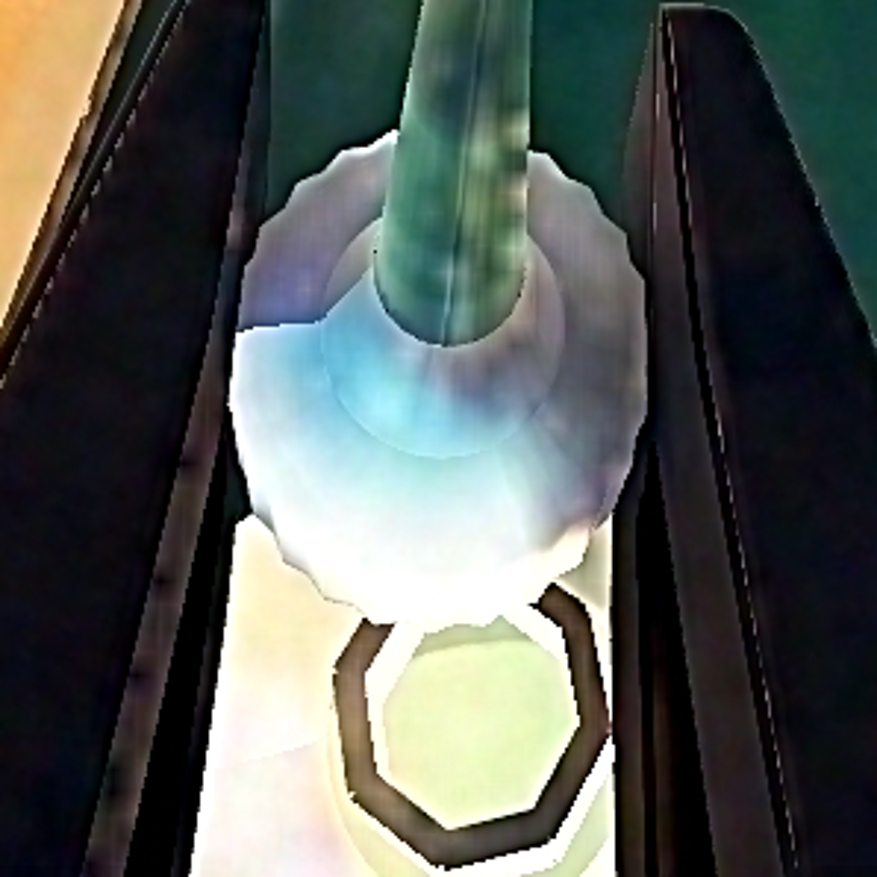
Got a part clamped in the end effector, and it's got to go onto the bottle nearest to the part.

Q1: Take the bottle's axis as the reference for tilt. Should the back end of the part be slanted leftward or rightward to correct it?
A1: It should be slanted leftward.
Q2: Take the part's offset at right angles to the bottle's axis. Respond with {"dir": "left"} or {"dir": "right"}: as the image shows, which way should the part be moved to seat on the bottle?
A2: {"dir": "right"}
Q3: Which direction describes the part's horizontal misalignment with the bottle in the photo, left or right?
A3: Left
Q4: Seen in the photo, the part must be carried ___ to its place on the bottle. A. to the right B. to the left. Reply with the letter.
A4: A
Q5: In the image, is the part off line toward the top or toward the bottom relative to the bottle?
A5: Toward the top
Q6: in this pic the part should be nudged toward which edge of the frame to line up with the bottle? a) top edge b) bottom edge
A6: b
